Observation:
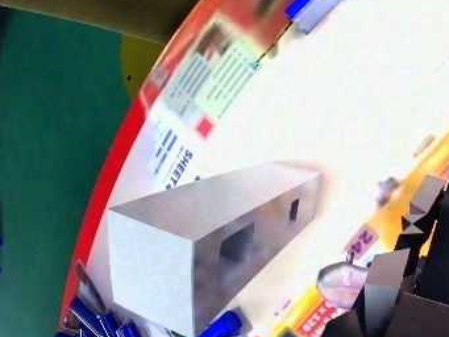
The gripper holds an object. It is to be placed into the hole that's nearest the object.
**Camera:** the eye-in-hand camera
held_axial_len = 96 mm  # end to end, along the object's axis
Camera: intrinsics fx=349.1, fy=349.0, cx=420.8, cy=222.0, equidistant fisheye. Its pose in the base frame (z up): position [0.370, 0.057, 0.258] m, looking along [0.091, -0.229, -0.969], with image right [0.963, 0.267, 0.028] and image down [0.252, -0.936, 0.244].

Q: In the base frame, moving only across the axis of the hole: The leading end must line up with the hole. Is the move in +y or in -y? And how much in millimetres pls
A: -y, 2.9 mm
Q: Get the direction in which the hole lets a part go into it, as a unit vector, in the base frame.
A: [-1.00, 0.00, 0.00]
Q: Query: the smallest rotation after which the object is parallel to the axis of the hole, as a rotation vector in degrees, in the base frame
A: [0, -7, 0]
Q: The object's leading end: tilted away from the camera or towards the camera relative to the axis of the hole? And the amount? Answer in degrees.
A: towards, 7 degrees
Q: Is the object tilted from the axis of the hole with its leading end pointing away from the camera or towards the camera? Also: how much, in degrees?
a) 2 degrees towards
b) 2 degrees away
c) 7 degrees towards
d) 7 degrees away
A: c
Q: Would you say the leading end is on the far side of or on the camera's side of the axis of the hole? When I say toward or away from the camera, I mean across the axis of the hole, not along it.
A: camera's side
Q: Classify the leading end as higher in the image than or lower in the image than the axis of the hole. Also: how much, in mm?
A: higher, 0.1 mm
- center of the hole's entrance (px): (236, 254)
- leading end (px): (317, 278)
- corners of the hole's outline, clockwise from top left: (219, 242), (255, 219), (250, 263), (216, 294)
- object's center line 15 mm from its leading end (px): (356, 286)
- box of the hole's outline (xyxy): [216, 219, 255, 294]
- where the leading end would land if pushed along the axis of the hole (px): (231, 252)
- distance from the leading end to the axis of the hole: 6.3 mm
